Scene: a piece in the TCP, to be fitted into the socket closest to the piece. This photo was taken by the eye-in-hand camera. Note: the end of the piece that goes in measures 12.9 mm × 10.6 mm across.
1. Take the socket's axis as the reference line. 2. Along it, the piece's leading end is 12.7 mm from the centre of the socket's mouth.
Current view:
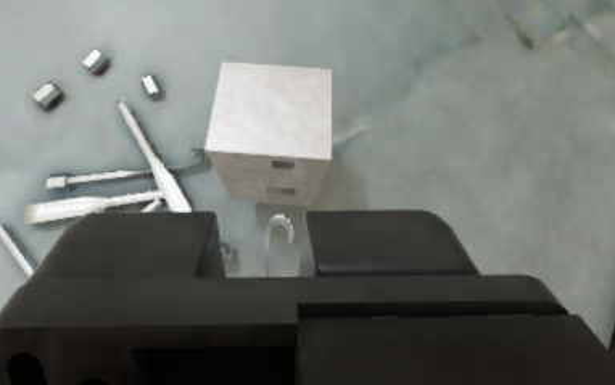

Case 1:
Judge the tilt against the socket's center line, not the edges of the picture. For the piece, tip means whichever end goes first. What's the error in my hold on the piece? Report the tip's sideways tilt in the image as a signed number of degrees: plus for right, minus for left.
-5°
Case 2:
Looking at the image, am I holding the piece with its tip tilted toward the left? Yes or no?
Yes
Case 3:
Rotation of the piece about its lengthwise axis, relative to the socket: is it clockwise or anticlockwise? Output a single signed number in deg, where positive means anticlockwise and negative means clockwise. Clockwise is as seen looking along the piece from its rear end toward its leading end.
-1
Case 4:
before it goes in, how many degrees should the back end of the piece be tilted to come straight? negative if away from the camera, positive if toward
-10°
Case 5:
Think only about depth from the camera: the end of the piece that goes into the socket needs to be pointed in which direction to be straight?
Toward the camera
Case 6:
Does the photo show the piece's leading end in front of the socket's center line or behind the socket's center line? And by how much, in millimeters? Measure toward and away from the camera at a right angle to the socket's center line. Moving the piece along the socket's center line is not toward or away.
Can't tell exactly from this view: probably between 12.0 mm in front and 2.0 mm behind. A closer look or another angle would help.
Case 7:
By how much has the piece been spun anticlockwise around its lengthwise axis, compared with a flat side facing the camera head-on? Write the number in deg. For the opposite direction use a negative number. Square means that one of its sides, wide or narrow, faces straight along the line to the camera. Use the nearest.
-2
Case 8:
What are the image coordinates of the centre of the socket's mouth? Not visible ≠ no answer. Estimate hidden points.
x=281, y=190
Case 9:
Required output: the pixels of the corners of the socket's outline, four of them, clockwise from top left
x=265, y=186, x=297, y=189, x=296, y=195, x=266, y=192
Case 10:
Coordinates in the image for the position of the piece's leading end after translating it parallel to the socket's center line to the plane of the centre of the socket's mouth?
x=281, y=188
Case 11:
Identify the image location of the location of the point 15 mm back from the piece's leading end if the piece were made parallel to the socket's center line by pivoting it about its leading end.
x=276, y=254
